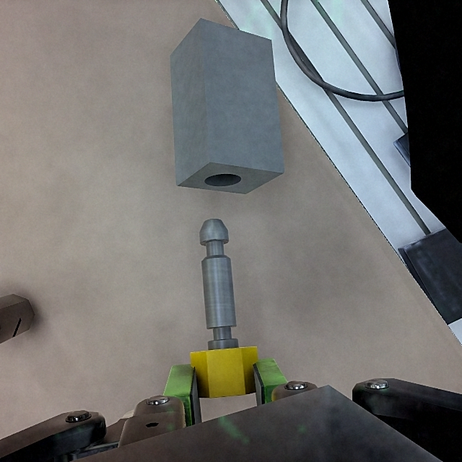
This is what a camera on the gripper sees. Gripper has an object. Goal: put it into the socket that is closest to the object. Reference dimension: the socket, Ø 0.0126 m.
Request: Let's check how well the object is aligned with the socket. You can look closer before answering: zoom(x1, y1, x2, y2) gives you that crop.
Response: zoom(80, 100, 300, 320)
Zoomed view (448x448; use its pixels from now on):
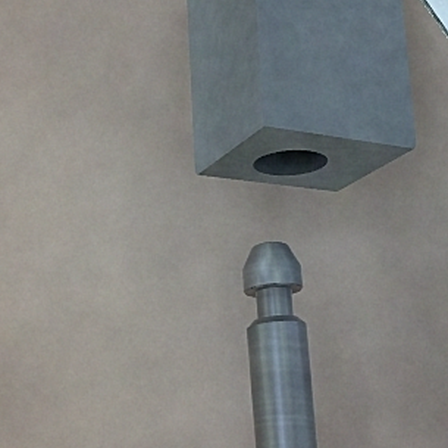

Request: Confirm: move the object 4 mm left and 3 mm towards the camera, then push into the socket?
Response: Not yet. That move goes the wrong way. Shift the object 4 mm right and 3 mm towards the camera. Then push it straight in.
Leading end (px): (269,245)
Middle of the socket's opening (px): (290,163)
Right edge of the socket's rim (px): (328,160)
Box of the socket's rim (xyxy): [253, 150, 327, 175]
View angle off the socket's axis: 71°
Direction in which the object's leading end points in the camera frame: [-0.09, -0.97, 0.23]
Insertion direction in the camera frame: [-0.07, -0.97, 0.24]

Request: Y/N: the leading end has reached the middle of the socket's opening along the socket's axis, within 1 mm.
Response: No
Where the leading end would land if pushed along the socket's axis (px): (264,170)
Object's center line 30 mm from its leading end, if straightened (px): (281,426)
